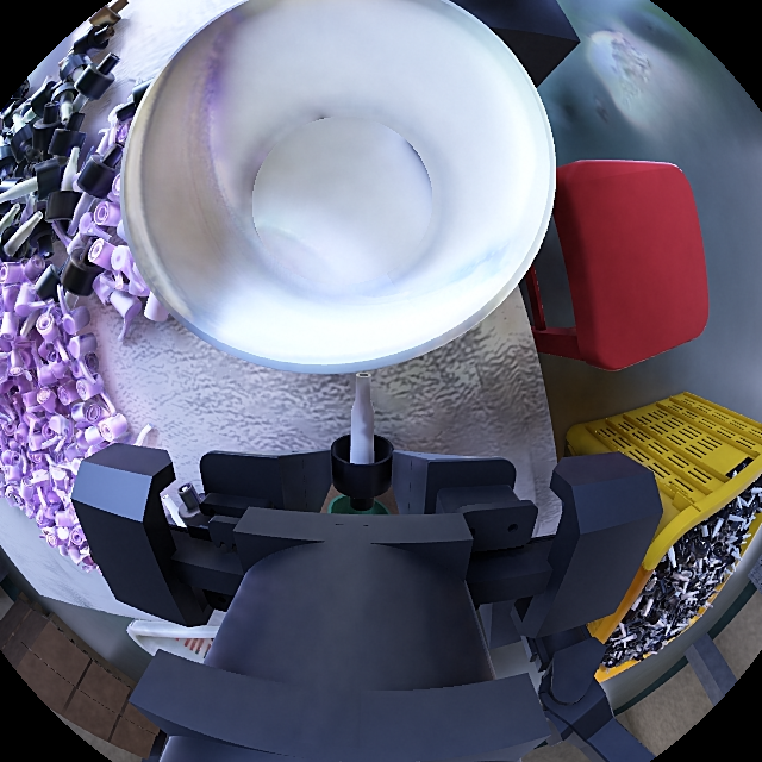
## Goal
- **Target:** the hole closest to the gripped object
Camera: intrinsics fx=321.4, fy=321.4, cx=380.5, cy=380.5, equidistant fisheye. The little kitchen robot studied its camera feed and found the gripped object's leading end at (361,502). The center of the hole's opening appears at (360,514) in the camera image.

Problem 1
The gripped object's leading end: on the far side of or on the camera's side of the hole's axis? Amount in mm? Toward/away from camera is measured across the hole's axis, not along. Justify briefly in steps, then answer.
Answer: Leading end at (361,502), hole at (360,514)
Gap along the axis ≈ 6.7 mm
Pushed straight in, it lands at (359,511)
Its miss has a component of 2.0 px away from the camera
Scale that way ≈ 1.17 px/mm
Offset = 2.0 / 1.17 = 1.7 mm
So: 1.7 mm to the far side

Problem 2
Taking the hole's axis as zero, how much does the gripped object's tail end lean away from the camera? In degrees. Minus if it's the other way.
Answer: -3
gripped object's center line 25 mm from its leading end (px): (362,465)
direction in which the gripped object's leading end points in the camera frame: [-0.04, 0.94, 0.33]
